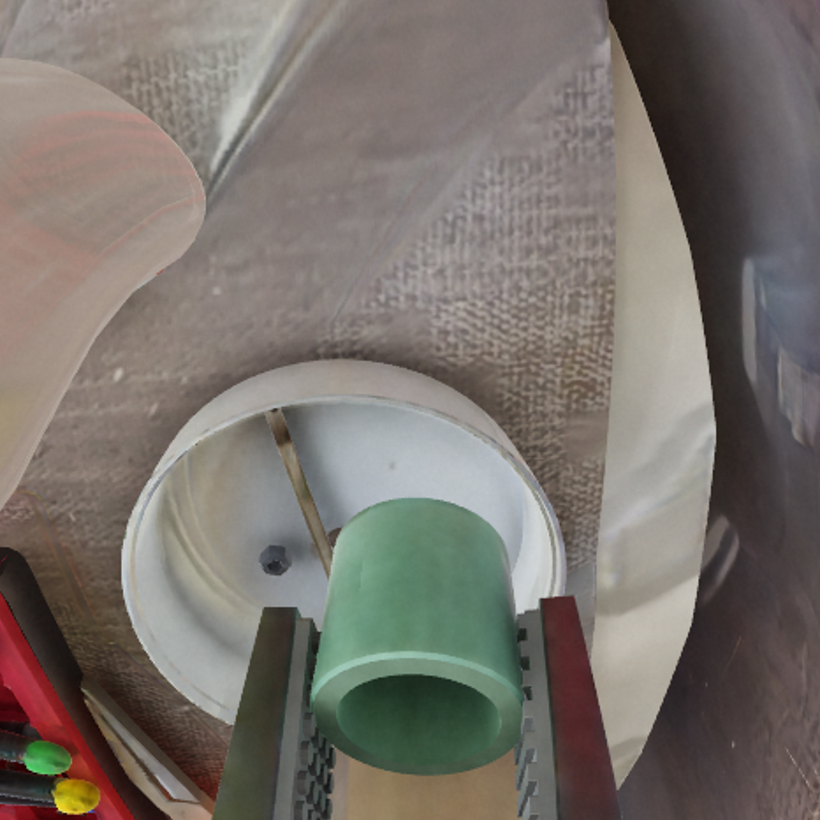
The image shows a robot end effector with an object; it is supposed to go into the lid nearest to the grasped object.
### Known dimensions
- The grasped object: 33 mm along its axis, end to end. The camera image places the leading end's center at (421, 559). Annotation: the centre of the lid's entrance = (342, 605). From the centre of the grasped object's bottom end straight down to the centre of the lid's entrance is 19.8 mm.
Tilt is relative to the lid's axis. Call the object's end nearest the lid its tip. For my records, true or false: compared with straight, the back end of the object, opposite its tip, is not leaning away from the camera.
False
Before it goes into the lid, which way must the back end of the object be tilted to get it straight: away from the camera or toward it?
The back end must be tilted 6° toward the camera.
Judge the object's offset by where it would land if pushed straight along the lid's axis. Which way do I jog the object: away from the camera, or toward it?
away
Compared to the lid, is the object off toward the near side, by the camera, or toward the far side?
Toward the near side, 25.1 mm.
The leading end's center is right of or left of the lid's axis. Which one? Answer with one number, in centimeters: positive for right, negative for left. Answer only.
1.49
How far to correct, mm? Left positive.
14.9 mm
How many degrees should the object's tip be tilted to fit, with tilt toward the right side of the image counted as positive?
-6°
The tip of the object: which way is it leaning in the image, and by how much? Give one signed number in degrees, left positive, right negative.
-6°
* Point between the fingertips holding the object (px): (422, 662)
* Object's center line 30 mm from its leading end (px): (419, 710)
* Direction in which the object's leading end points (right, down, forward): [0.07, -0.48, 0.87]
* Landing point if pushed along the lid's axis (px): (411, 498)
